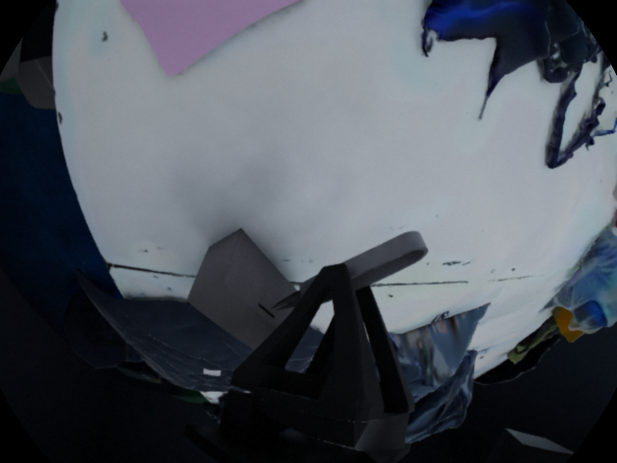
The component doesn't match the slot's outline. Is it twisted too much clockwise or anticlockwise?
anticlockwise

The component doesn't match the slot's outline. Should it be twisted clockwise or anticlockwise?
clockwise

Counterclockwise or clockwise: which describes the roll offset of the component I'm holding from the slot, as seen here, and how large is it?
Counterclockwise, 15°.

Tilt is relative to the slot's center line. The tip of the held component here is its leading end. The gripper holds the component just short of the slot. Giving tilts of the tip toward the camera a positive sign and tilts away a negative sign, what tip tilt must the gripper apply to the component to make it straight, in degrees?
+9°

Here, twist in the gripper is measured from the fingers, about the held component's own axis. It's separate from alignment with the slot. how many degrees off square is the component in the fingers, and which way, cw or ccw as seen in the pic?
7° ccw
